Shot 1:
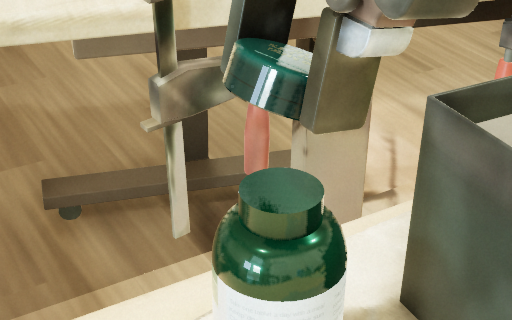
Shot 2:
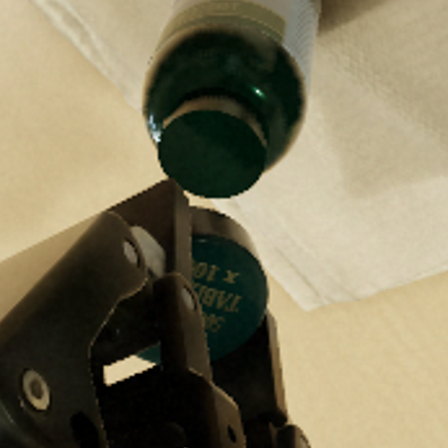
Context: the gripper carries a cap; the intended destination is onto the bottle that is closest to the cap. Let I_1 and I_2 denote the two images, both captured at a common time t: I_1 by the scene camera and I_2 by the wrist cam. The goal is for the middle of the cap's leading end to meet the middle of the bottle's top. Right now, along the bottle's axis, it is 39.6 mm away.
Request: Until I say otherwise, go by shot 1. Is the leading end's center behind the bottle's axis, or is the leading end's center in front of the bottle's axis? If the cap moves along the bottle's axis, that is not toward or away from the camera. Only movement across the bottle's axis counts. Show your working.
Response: Shot 1: leading end at (281,99), bottle at (281,189)
Shot 2: leading end at (180,273), bottle at (210,156)
Let g be the gap along the axis, d the offset away from shot 1's camera, and s the offset to the right in shot 1
s ≈ -0.9 mm
In shot 1 it looks 28.9 mm out along the axis: 0.84 g + 0.54 d = 28.9
In shot 2 it looks 30.1 mm out along the axis: 0.6 g - 0.8 d - 0.06 s = 30.1
Solving: g = 39.5 mm, d = -7.9 mm
Answer: In front
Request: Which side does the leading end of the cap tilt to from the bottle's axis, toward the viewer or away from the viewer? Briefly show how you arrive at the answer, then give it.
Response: If it were straight, the cap would be seen about 63° from end-on
It's seen about 76° from end-on
Its back end leans 76 - 63 = 13° away from the viewer, so its leading end points toward the viewer
Answer: Toward
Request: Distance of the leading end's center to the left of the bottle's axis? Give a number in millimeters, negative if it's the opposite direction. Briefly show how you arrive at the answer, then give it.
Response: Leading end at (281,99), bottle at (281,189)
Gap along the axis ≈ 39.6 mm
Pushed straight on, it lands at (278,202)
Its miss has a component of 2.7 px to the left
Scale that way ≈ 2.86 px/mm
Offset = 2.7 / 2.86 = 0.9 mm
Answer: 0.9
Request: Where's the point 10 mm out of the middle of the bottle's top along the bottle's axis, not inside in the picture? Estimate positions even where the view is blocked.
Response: (282,165)
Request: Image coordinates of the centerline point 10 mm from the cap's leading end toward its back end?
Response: (291,70)
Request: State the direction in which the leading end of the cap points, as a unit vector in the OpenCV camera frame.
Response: [-0.30, 0.90, 0.32]
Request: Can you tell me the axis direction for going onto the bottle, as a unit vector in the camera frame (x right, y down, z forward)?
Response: [-0.01, 0.86, 0.51]
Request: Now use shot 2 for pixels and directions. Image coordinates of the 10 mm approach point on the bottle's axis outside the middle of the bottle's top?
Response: (205,178)
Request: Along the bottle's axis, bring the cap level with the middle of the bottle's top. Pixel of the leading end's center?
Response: (204,178)
